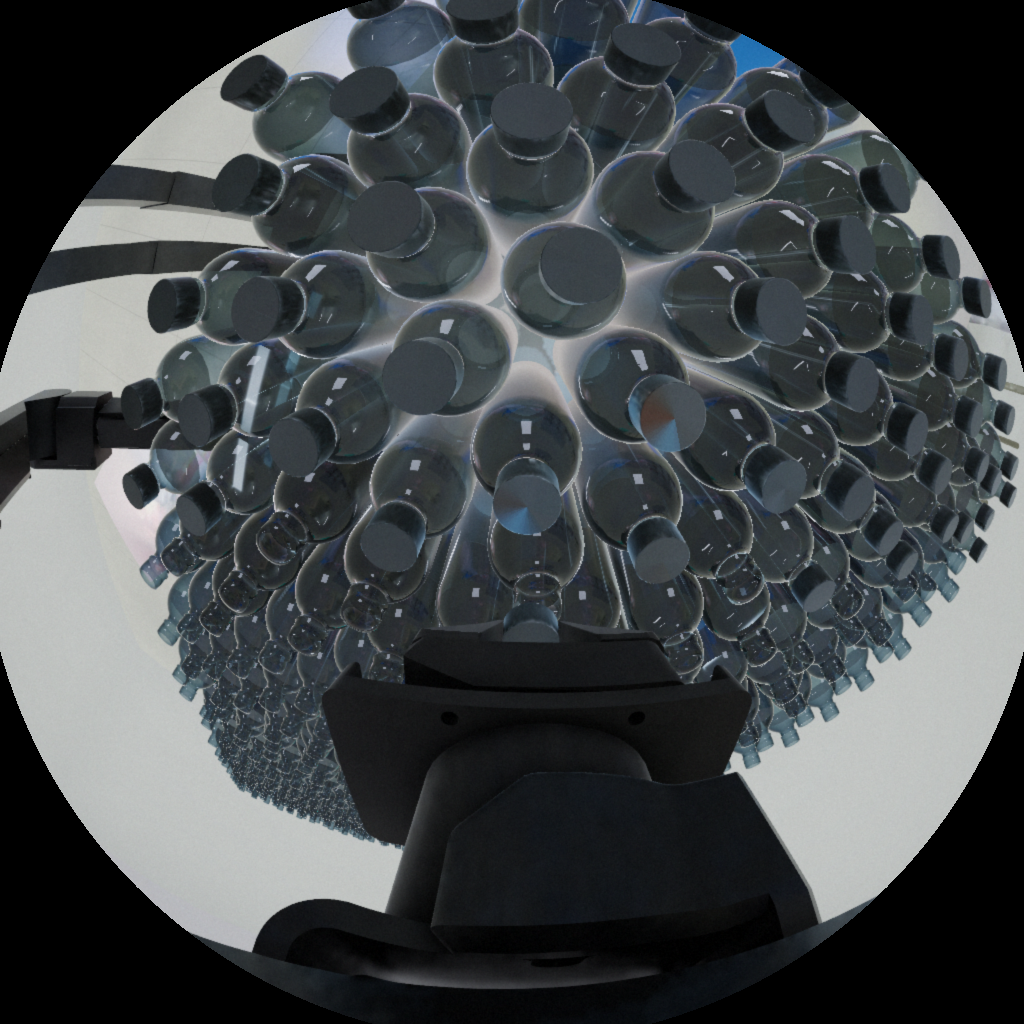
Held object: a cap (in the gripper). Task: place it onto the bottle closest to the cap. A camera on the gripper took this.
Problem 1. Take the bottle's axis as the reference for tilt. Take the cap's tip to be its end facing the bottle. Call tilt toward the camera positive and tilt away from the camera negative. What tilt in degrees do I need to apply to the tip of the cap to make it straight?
+14°
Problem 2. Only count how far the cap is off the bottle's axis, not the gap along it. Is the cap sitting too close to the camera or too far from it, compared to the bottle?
Too far
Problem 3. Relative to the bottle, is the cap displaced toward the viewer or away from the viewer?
Away from the viewer
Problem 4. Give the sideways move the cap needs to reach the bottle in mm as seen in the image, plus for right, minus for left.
+3.9 mm
